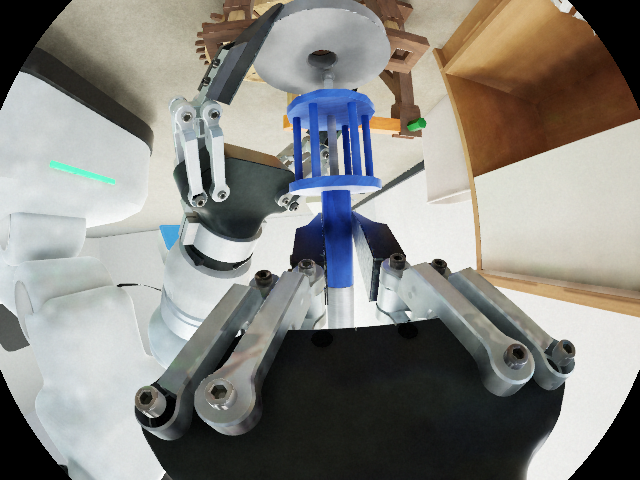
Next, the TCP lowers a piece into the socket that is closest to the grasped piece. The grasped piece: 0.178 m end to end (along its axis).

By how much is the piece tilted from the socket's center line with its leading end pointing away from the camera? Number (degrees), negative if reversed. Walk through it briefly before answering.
If it were straight, the piece would be seen about 50° from end-on
It's seen about 56° from end-on
Its tail end leans 56 - 50 = 6° farther from the camera, so its leading end points closer to the camera
Answer: -6
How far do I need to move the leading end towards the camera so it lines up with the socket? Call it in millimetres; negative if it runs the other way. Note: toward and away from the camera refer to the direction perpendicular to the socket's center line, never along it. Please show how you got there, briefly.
Leading end at (327, 71), socket at (322, 60)
Gap along the axis ≈ 2.1 mm
Pushed straight in, it lands at (327, 69)
Its miss has a component of 9.6 px farther from the camera
Scale that way ≈ 1.03 px/mm
Offset = 9.6 / 1.03 = 9.3 mm
Answer: 9.3
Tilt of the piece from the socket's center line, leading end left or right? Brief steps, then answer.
Leading end at (327, 71)
50 mm back along its center line: (332, 145)
If it were straight, that would be at (335, 142)
The difference has a component of 3.0 px left
At about 1.84 px/mm, that's 3.0 / 1.84 = 1.6 mm
Its tail end leans asin(1.6 / 50) = 2° that way, so its leading end points right
Answer: Right
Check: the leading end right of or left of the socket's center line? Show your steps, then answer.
Leading end at (327, 71), socket at (322, 60)
Gap along the axis ≈ 2.1 mm
Pushed straight in, it lands at (327, 69)
Its miss has a component of 3.7 px right
Scale that way ≈ 1.68 px/mm
Offset = 3.7 / 1.68 = 2.2 mm
Answer: Right
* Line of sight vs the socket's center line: 47 deg
